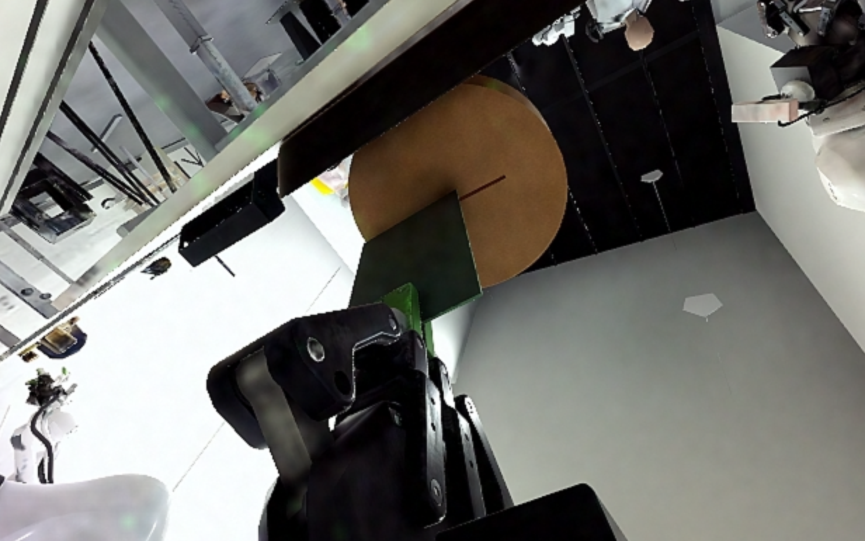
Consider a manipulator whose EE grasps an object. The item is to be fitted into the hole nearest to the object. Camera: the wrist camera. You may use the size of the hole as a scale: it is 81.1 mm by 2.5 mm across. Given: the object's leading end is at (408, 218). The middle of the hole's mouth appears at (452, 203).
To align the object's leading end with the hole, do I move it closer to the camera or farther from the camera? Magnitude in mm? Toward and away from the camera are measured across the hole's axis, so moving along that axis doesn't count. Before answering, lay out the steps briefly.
Leading end at (408, 218), hole at (452, 203)
Gap along the axis ≈ 5.9 mm
Pushed straight in, it lands at (409, 214)
Its miss has a component of 24.2 px farther from the camera
Scale that way ≈ 1.26 px/mm
Offset = 24.2 / 1.26 = 19.2 mm
So: 19.2 mm closer
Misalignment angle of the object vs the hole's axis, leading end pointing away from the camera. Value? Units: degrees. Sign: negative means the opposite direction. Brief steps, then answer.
Leading end at (408, 218)
50 mm back along its center line: (406, 253)
If it were straight, that would be at (393, 253)
The difference has a component of 3.8 px closer to the camera
At about 1.37 px/mm, that's 3.8 / 1.37 = 2.8 mm
Its back end leans asin(2.8 / 50) = 3° that way, so its leading end points farther from the camera
So: 3
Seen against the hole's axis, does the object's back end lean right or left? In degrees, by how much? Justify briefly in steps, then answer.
Leading end at (408, 218)
50 mm back along its center line: (406, 253)
If it were straight, that would be at (393, 253)
The difference has a component of 12.9 px right
At about 1.64 px/mm, that's 12.9 / 1.64 = 7.9 mm
Its back end leans asin(7.9 / 50) = 9° that way, so its leading end points left
So: 9° right
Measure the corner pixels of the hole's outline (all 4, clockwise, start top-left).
(404, 226), (504, 174), (506, 177), (406, 228)
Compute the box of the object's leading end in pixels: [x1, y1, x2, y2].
[363, 188, 457, 245]
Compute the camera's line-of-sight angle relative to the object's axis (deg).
25
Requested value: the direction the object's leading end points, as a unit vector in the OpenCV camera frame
[0.00, -0.54, 0.84]
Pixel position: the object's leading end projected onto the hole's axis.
(451, 206)
